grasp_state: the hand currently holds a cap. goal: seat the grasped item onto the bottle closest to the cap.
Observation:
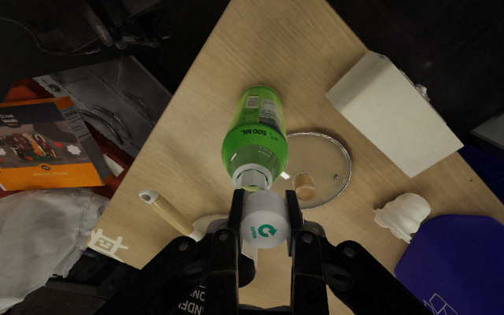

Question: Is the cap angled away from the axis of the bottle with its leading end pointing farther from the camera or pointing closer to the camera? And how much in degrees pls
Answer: farther, 6°
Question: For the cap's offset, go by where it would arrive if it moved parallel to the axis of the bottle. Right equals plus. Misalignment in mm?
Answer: 10.0 mm
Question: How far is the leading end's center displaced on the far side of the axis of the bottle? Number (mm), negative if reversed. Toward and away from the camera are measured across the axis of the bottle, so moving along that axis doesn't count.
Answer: -4.1
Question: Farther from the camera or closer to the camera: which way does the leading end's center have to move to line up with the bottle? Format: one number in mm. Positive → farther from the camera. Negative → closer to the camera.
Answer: 4.1
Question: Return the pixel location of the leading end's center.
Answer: (264, 208)
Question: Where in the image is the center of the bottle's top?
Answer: (251, 196)
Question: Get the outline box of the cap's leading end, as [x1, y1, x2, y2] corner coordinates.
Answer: [242, 189, 287, 224]
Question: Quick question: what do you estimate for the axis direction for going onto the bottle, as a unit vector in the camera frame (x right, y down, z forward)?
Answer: [0.06, -0.53, 0.85]
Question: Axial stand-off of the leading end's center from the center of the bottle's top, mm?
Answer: 15.0 mm
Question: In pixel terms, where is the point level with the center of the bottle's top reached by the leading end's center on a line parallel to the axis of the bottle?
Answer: (264, 193)
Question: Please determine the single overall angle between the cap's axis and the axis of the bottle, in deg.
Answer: 6°
